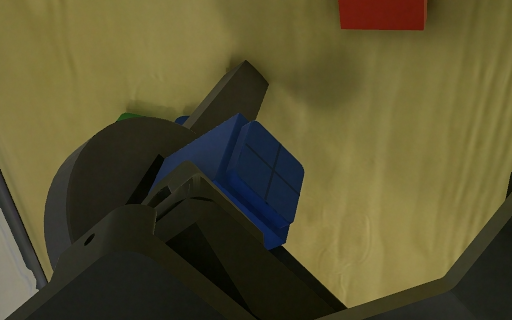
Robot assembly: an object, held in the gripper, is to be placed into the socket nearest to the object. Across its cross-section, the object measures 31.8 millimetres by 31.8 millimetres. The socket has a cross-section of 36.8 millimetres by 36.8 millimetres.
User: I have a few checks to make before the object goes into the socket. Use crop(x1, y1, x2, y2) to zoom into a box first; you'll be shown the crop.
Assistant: crop(60, 50, 330, 320)
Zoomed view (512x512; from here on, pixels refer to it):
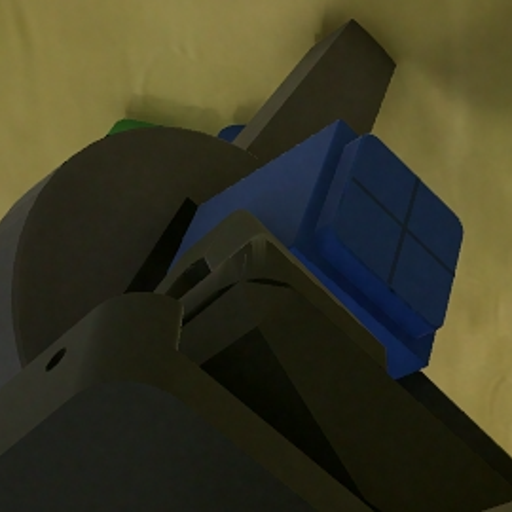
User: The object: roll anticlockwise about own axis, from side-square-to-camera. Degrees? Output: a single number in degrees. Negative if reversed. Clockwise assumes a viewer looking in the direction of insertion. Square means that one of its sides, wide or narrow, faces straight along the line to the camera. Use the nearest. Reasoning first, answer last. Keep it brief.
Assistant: Across its leading end, its midline runs from (170,264) to (292,366)
Square to the camera, that would run from (194,241) to (272,393)
So it's rolled about 31° anticlockwise
Answer: 31
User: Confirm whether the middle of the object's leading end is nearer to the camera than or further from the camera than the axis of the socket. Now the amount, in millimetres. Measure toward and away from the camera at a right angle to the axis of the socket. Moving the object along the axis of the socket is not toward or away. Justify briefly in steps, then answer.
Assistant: Leading end at (233,317), socket at (216,324)
Gap along the axis ≈ 5.6 mm
Pushed straight in, it lands at (215,326)
Its miss has a component of 1.3 px nearer to the camera
Scale that way ≈ 4.12 px/mm
Offset = 1.3 / 4.12 = 0.3 mm
Answer: nearer, 0.3 mm
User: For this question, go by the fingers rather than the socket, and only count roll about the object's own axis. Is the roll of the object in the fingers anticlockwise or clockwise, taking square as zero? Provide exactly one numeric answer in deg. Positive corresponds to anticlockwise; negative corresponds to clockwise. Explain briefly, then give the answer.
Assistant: Across its leading end, its midline runs from (170,264) to (292,366)
Square in the fingers, that would run from (171,263) to (292,368)
So it's rolled about 1° anticlockwise
Answer: 1
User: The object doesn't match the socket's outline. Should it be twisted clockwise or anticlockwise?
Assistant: clockwise
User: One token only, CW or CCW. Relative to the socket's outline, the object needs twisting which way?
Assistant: CW
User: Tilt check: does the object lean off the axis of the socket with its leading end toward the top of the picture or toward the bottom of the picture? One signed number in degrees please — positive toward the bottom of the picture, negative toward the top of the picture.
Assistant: 0
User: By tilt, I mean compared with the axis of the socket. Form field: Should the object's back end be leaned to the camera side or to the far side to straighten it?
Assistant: The back end should be leaned 5° to the camera side.
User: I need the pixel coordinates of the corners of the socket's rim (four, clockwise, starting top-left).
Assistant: (187,196), (318,316), (247,461), (96,334)
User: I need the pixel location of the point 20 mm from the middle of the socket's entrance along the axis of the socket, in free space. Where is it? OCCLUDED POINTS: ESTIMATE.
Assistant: (282,291)
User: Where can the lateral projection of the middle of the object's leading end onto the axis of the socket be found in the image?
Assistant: (234,315)
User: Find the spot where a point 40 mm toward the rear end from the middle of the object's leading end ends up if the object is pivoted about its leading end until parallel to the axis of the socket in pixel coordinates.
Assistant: (378,243)
